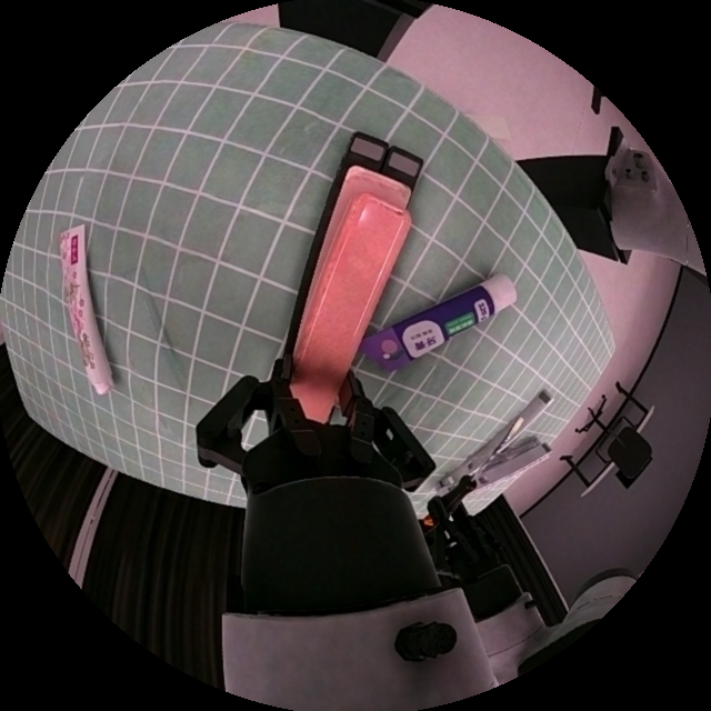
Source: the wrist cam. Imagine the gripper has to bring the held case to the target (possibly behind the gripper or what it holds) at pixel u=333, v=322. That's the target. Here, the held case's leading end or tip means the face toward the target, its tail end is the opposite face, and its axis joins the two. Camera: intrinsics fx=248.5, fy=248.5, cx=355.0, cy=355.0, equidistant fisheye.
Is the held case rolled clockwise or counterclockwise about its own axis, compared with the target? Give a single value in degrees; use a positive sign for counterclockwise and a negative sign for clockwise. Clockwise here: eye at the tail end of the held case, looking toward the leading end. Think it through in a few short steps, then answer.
Across its leading end, its midline runs from [306, 312] to [361, 329]
Matched to the target, that would run from [306, 314] to [361, 327]
So it's rolled about 4° clockwise
=> -4
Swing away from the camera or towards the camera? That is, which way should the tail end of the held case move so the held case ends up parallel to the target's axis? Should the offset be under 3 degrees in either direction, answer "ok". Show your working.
If it were straight, the held case would be seen about 22° from end-on
It's seen about 20° from end-on
Its tail end leans 22 - 20 = 2° towards the camera, so its leading end points away from the camera
=> ok
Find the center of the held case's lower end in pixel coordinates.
[334, 321]
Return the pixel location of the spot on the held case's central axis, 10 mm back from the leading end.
[335, 325]
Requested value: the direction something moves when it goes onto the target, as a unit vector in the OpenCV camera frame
[-0.18, -0.48, 0.86]
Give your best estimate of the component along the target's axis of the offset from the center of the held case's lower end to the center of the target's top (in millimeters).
4.9
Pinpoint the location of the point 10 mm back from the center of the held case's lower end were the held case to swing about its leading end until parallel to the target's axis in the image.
[335, 326]
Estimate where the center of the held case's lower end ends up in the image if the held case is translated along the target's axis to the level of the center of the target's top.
[333, 318]
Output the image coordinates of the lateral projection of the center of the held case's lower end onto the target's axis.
[334, 324]
